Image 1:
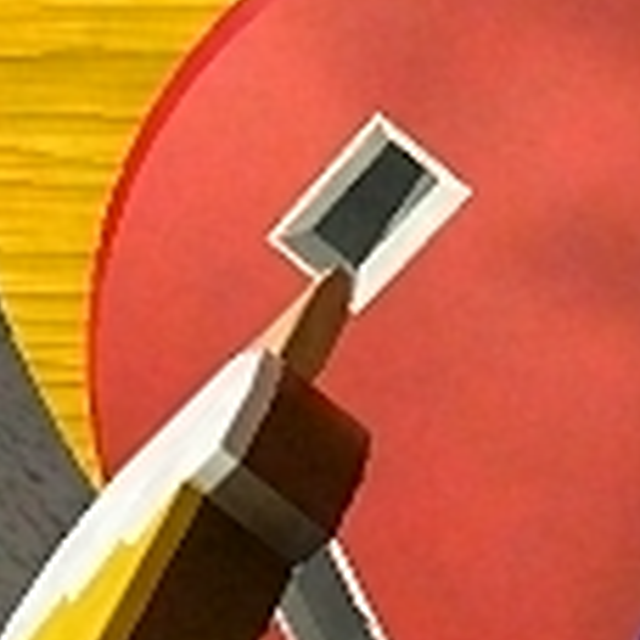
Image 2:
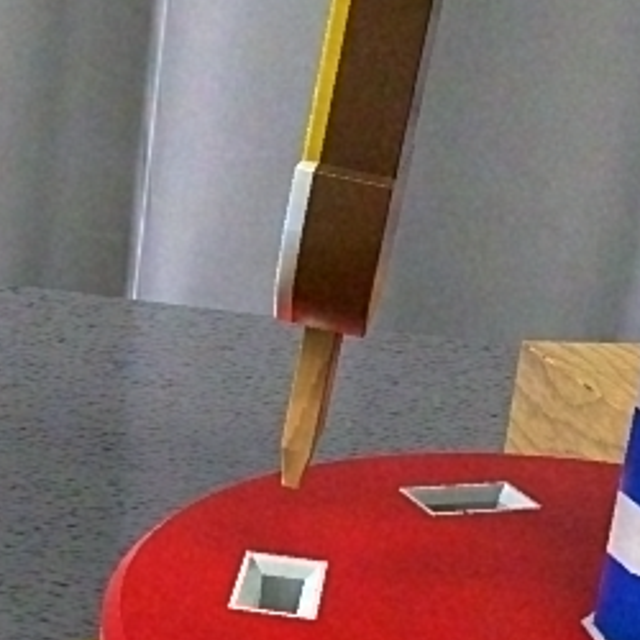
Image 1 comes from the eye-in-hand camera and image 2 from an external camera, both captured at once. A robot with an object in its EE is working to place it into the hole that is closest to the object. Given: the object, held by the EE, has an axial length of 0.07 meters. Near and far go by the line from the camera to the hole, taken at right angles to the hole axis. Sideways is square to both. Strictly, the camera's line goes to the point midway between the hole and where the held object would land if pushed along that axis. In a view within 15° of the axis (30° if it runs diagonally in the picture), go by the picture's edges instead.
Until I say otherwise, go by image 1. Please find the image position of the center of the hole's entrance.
(367, 215)
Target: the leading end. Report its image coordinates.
(312, 300)
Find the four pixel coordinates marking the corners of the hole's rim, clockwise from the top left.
(381, 133), (450, 191), (353, 294), (286, 239)
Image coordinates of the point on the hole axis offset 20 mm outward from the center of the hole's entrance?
(250, 379)
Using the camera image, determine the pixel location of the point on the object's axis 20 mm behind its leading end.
(208, 496)
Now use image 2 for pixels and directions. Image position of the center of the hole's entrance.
(279, 584)
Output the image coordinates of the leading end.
(295, 477)
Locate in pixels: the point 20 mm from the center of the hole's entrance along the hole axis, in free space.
(302, 381)
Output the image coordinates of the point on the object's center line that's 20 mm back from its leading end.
(337, 267)
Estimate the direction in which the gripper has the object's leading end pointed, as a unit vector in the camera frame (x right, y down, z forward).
[-0.18, 0.91, 0.36]
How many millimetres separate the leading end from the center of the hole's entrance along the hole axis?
11 mm
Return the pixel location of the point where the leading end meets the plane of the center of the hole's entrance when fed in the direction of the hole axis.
(283, 583)
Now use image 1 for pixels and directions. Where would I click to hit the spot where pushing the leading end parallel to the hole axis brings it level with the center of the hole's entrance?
(372, 216)
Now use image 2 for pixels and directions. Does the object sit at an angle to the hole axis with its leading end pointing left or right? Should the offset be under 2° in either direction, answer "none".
left
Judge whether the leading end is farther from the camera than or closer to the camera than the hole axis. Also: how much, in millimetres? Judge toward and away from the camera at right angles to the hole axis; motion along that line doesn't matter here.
0 mm
